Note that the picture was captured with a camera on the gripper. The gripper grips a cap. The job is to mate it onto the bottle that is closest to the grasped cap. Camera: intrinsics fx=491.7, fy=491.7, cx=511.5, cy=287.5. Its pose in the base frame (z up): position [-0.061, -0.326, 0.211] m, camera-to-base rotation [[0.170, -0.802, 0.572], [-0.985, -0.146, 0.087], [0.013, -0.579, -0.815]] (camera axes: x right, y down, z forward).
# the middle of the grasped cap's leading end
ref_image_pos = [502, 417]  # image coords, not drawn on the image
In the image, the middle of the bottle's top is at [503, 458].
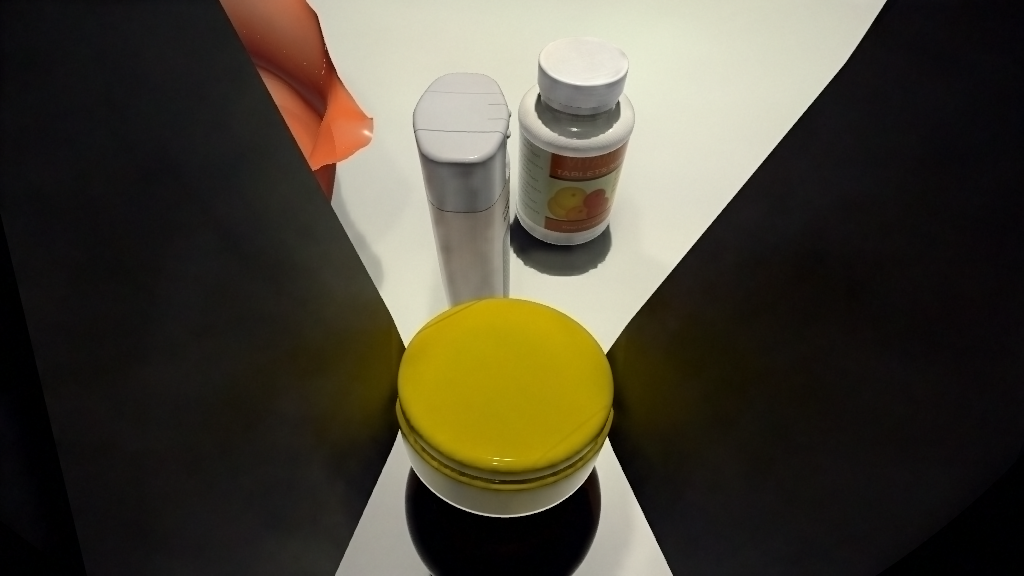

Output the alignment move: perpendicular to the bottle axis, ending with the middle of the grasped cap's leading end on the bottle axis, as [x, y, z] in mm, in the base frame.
[-5.2, -1.0, 0.0]
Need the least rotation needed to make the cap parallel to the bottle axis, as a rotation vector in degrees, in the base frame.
[0, -14, 0]
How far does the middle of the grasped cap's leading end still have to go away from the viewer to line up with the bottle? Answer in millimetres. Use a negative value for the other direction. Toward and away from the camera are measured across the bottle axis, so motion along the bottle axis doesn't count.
-5.3
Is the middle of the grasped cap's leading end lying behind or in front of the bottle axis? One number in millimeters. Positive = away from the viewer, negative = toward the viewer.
+5.3
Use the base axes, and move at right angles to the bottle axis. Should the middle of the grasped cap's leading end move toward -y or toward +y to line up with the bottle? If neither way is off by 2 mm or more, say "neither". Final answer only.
neither
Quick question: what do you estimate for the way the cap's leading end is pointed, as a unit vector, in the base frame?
[-0.24, 0.01, -0.97]
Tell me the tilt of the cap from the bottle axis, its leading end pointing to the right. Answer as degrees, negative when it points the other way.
-3
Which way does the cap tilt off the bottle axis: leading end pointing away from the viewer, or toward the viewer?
toward
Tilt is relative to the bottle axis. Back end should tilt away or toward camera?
toward
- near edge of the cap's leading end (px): [504, 517]
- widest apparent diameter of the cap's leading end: 200 px
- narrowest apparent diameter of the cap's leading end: 172 px
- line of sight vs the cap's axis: 34°
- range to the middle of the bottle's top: 10.9 cm
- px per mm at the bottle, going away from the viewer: 4.8
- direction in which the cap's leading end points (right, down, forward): [-0.06, 0.75, 0.66]
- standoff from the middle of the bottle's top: 9.7 mm
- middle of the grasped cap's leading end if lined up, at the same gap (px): [502, 444]
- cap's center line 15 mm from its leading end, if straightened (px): [502, 386]
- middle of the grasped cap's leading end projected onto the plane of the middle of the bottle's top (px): [502, 433]
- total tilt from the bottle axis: 14°
